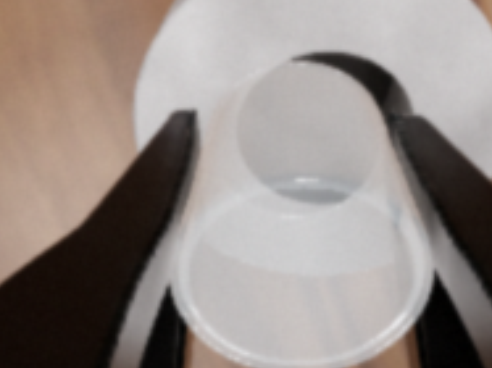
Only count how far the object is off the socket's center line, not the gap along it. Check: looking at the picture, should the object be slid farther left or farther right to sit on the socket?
Farther right

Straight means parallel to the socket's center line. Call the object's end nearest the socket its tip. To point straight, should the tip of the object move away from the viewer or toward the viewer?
toward
